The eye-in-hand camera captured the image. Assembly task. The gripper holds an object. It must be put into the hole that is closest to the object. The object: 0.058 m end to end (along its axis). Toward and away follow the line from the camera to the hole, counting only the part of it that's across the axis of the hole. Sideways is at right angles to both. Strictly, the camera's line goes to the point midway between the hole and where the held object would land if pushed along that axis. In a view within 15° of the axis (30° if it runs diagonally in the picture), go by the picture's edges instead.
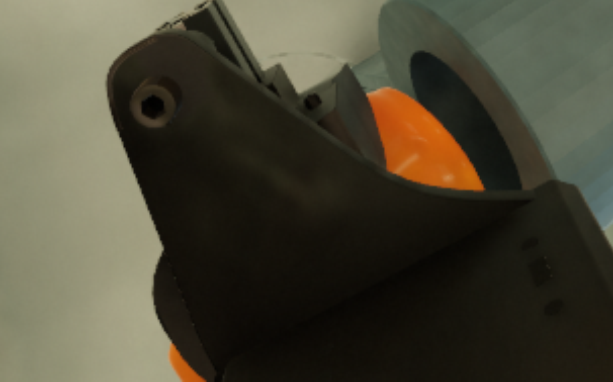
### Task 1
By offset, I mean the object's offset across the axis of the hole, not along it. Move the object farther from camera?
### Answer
Yes
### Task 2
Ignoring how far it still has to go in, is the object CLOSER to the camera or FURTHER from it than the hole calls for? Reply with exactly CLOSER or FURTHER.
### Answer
CLOSER
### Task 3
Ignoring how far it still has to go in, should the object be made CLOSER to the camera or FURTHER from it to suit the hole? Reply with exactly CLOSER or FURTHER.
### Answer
FURTHER
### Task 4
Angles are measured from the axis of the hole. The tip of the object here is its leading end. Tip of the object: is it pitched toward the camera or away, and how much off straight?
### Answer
Away, 2°
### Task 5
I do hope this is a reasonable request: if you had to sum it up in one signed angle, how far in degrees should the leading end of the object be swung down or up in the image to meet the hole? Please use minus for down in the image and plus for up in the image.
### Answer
-7°
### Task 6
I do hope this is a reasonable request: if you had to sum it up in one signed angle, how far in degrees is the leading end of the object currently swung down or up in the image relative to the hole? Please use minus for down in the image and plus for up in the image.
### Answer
+7°
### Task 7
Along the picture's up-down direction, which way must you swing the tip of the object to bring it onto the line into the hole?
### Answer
Downward
